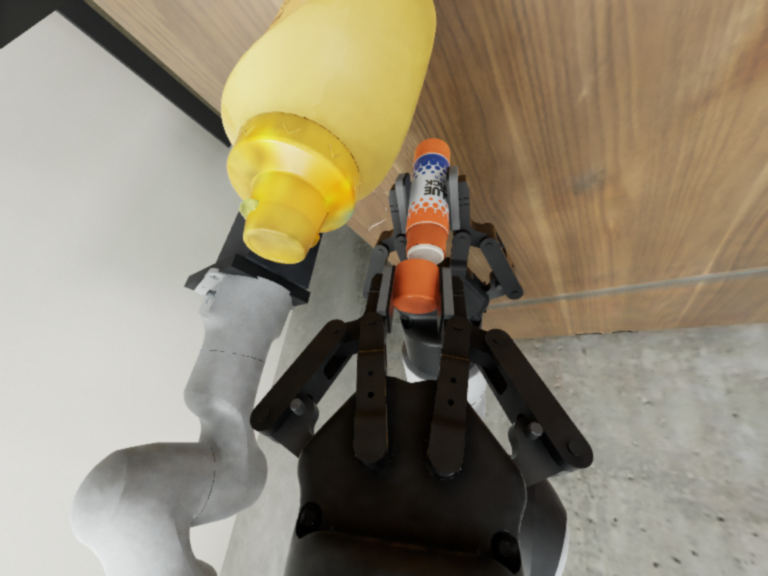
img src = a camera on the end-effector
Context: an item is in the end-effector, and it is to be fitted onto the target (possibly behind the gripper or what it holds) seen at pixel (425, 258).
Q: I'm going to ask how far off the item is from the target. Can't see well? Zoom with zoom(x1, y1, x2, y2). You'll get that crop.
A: zoom(380, 250, 480, 350)
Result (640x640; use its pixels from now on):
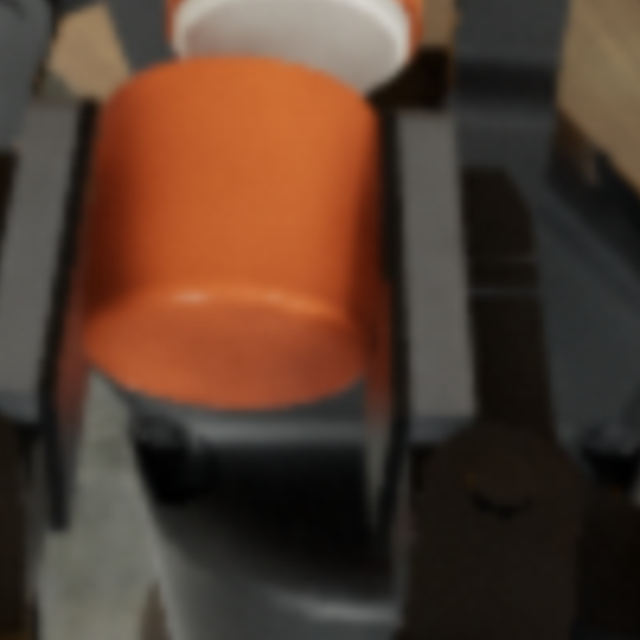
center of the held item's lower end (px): [237, 129]
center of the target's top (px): [290, 52]
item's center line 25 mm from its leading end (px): [224, 363]
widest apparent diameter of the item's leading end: 279 px
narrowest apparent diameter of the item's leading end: 139 px
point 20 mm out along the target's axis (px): [280, 235]
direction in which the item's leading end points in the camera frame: [0.10, -0.89, 0.43]
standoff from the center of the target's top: 6.2 mm
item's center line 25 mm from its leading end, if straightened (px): [221, 362]
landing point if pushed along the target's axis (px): [241, 75]
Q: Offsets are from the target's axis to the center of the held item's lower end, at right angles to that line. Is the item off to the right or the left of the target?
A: It's off to the left.
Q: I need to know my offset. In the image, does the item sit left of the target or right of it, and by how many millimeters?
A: Left of it, 4.7 mm
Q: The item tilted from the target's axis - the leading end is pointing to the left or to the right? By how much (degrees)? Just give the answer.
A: left, 1°
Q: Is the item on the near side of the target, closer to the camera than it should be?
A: No
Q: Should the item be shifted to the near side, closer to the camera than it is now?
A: Yes
